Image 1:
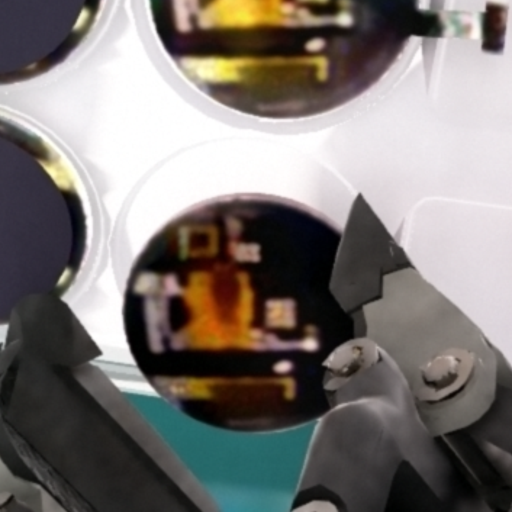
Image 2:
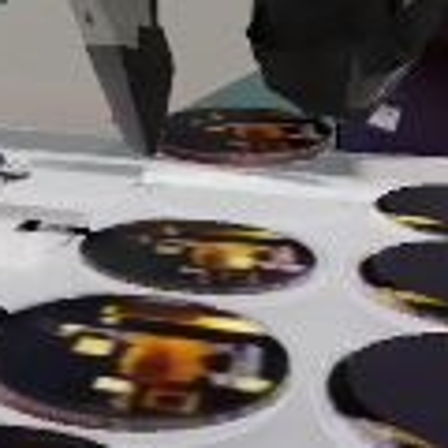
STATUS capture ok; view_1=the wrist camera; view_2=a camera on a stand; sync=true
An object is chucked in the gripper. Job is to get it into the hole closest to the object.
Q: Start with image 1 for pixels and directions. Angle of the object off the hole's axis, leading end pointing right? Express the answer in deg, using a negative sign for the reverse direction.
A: 0
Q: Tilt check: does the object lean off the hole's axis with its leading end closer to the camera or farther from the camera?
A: Farther
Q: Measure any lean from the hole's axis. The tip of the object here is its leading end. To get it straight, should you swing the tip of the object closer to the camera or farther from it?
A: closer
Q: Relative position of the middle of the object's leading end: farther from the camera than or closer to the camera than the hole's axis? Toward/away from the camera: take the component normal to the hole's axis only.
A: Farther
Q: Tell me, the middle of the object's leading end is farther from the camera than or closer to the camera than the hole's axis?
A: Farther
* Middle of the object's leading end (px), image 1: [251, 312]
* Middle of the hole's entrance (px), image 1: [245, 261]
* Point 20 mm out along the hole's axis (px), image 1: [235, 318]
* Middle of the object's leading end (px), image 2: [237, 140]
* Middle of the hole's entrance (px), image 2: [244, 191]
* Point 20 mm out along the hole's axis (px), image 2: [246, 110]
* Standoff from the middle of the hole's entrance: 11.8 mm
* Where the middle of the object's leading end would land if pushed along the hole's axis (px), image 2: [236, 187]
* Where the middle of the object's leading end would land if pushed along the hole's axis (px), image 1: [257, 279]
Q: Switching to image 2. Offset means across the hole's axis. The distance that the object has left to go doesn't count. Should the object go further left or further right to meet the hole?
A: right
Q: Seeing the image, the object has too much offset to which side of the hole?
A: The left
